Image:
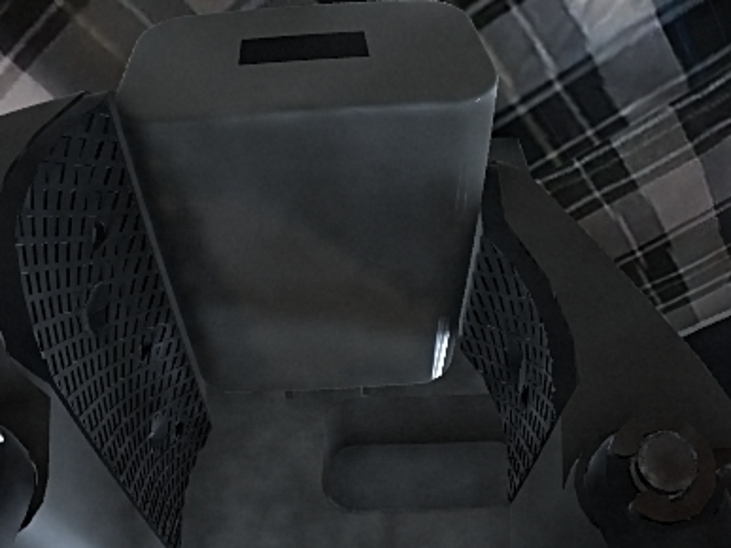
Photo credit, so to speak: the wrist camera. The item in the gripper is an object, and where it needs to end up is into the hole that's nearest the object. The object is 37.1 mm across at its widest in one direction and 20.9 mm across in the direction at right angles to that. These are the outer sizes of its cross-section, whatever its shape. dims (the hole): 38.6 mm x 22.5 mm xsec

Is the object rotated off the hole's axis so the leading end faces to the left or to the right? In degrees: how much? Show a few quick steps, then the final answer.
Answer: Leading end at (327, 386)
50 mm back along its center line: (311, 153)
If it were straight, that would be at (304, 143)
The difference has a component of 8.5 px to the right
At about 8.69 px/mm, that's 8.5 / 8.69 = 1.0 mm
Its tail end leans asin(1.0 / 50) = 1° that way, so its leading end points to the left
=> Left, 1°

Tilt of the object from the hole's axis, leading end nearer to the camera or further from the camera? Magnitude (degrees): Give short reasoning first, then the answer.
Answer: Leading end at (327, 386)
50 mm back along its center line: (311, 153)
If it were straight, that would be at (304, 143)
The difference has a component of 9.4 px nearer to the camera
At about 5.22 px/mm, that's 9.4 / 5.22 = 1.8 mm
Its tail end leans asin(1.8 / 50) = 2° that way, so its leading end points further from the camera
=> Further, 2°

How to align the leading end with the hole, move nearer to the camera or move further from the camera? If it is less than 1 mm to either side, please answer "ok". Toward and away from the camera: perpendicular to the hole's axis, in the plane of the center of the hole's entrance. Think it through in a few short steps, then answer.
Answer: Leading end at (327, 386), hole at (435, 450)
Gap along the axis ≈ 8.2 mm
Pushed straight in, it lands at (329, 410)
Its miss has a component of 37.0 px further from the camera
Scale that way ≈ 4.9 px/mm
Offset = 37.0 / 4.9 = 7.6 mm
=> Nearer

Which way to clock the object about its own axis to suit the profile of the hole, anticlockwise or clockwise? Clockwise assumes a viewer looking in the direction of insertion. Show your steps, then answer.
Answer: Across its leading end, its midline runs from (286, 387) to (368, 383)
Matched to the hole, that would run from (286, 385) to (368, 386)
So it's rolled about 4° anticlockwise
=> Clockwise

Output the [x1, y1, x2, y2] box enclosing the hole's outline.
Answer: [320, 391, 551, 510]

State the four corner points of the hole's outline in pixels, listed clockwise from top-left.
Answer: (325, 397), (534, 391), (551, 502), (320, 510)

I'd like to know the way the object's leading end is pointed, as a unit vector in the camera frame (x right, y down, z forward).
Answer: [0.10, 0.71, 0.69]

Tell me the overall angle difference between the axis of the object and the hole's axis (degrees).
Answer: 2°
